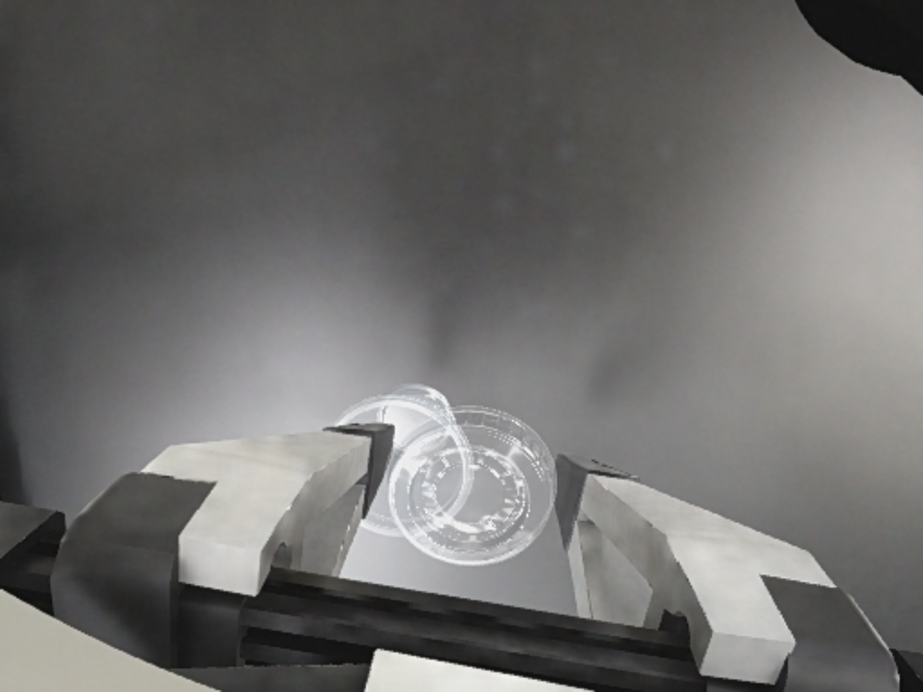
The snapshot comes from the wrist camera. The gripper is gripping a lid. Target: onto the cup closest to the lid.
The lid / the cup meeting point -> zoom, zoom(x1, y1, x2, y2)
zoom(180, 170, 640, 630)
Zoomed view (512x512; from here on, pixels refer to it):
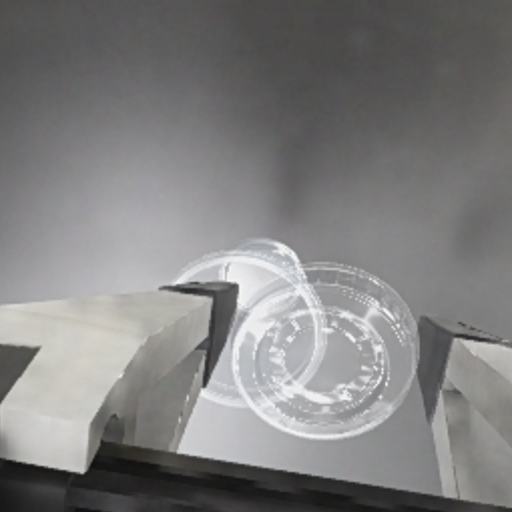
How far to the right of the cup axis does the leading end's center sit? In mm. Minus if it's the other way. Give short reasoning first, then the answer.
Leading end at [322, 349], cup at [240, 333]
Gap along the axis ≈ 2.8 mm
Pushed straight on, it lands at [323, 343]
Its miss has a component of 83.2 px to the right
Scale that way ≈ 4.0 px/mm
Offset = 83.2 / 4.0 = 20.8 mm
Answer: 20.8
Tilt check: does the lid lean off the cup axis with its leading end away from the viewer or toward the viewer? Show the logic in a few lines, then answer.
Leading end at [322, 349]
10 mm back along its center line: [320, 373]
If it were straight, that would be at [320, 370]
The difference has a component of 2.8 px away from the viewer
At about 3.85 px/mm, that's 2.8 / 3.85 = 0.7 mm
Its rear end leans asin(0.7 / 10) = 4° that way, so its leading end points toward the viewer
Answer: Toward
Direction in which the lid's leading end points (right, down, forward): [0.06, -0.34, 0.94]
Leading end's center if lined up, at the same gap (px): [238, 338]
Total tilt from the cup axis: 5 deg
